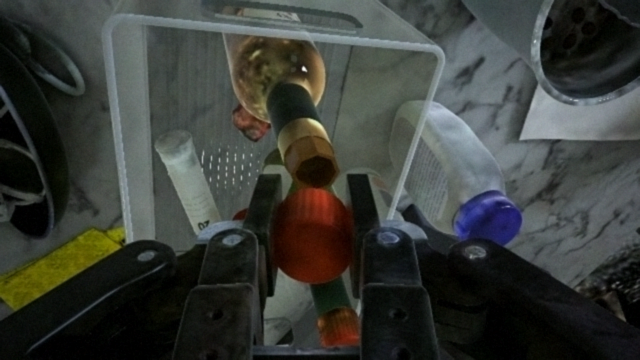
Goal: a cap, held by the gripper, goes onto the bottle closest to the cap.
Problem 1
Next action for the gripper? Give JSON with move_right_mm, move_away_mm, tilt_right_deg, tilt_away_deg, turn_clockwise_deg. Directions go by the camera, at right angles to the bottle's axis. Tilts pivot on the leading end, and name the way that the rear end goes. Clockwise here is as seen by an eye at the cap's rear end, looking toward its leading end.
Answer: {"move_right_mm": 6.1, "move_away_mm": 4.4, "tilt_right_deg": 9, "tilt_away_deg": 13, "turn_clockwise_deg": 0}

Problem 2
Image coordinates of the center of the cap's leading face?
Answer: (312, 218)

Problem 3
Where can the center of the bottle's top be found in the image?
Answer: (315, 173)

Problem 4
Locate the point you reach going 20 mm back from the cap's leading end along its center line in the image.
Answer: (313, 256)

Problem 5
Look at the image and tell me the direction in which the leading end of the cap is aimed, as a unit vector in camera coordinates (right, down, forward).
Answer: [-0.02, -0.45, 0.89]

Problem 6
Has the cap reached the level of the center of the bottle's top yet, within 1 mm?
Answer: No

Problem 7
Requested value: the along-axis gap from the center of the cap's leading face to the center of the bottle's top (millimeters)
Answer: 27.5 mm

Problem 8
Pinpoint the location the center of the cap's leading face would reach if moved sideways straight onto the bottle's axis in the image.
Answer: (333, 221)
